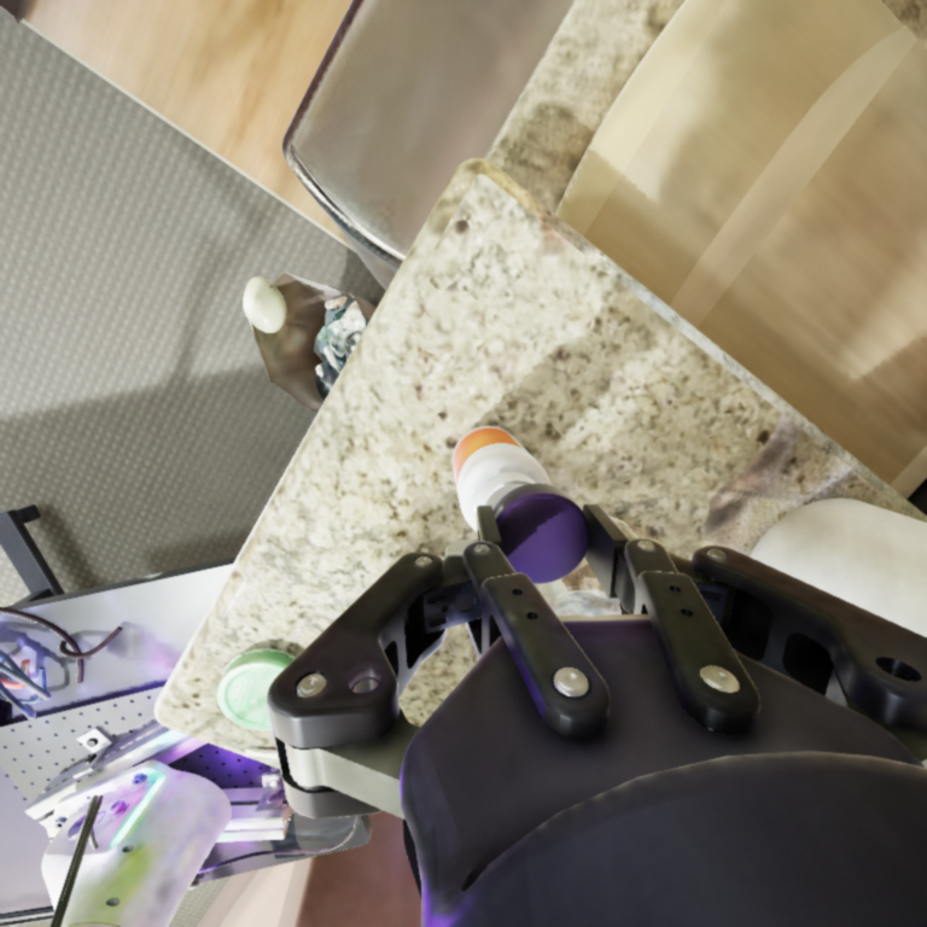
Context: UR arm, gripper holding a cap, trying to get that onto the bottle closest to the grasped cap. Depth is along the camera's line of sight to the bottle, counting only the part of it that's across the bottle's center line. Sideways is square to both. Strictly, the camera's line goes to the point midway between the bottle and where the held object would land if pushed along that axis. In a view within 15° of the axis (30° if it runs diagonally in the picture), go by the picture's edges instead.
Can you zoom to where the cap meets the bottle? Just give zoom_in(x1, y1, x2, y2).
zoom_in(450, 410, 620, 580)
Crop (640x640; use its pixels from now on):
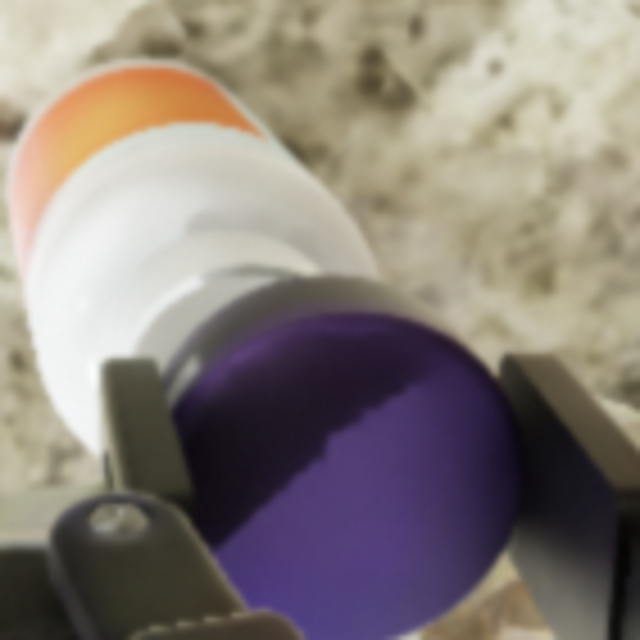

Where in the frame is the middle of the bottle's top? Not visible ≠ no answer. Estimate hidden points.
[243, 390]

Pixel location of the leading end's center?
[314, 435]

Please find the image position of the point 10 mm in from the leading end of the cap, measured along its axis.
[335, 474]

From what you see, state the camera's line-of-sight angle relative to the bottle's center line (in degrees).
26°

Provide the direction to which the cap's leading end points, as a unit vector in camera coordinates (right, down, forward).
[-0.06, -0.28, 0.96]

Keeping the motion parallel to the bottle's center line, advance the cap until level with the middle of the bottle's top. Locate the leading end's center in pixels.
[278, 372]

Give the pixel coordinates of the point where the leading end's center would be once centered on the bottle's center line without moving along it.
[276, 455]

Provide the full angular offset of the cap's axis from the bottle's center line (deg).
1°
